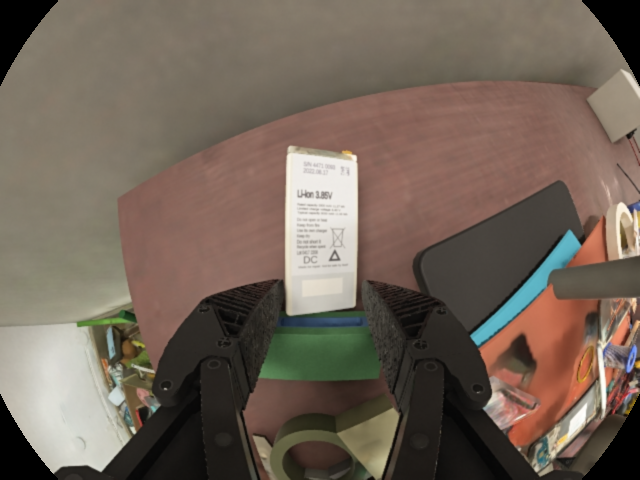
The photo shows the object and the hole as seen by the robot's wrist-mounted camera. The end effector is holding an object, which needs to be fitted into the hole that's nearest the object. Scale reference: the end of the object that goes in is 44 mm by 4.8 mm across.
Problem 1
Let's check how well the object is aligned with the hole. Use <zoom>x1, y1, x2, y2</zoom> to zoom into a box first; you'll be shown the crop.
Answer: <zoom>190, 100, 500, 410</zoom>
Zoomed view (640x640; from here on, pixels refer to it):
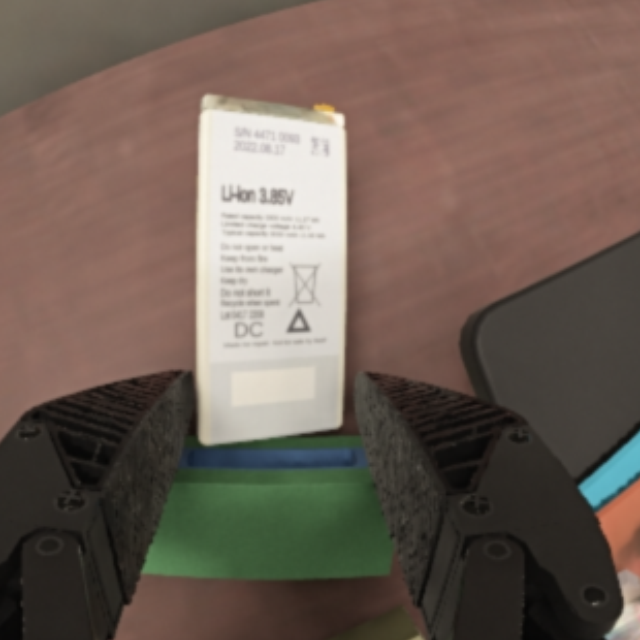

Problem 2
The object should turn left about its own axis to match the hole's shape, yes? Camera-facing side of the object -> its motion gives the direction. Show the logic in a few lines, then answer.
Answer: Across its leading end, its midline runs from (199, 445) to (339, 427)
Matched to the hole, that would run from (197, 434) to (349, 436)
So it's rolled about 24° right
Answer: Yes

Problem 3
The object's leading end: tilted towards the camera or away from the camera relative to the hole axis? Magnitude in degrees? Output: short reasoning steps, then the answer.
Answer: If it were straight, the object would be seen about 62° from end-on
It's seen about 71° from end-on
Its rear end leans 71 - 62 = 9° away from the camera, so its leading end points towards the camera
Answer: 9° towards

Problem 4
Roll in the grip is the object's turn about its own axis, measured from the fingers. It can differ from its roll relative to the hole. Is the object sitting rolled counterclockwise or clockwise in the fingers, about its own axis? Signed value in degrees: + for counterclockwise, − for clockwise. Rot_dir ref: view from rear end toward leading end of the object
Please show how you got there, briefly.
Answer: Across its leading end, its midline runs from (199, 445) to (339, 427)
Square in the fingers, that would run from (197, 434) to (349, 436)
So it's rolled about 23° counterclockwise
Answer: 23

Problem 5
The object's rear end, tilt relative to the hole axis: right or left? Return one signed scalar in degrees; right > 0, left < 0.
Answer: 1

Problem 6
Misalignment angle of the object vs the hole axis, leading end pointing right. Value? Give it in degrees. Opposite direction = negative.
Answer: -1

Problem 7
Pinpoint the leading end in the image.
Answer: (273, 436)

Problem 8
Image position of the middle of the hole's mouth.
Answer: (271, 458)

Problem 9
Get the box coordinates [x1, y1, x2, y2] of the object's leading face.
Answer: [196, 425, 343, 447]

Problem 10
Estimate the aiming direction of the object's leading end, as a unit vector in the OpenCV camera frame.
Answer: [-0.01, 1.00, 0.04]

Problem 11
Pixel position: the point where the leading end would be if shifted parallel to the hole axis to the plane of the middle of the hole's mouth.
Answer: (273, 459)
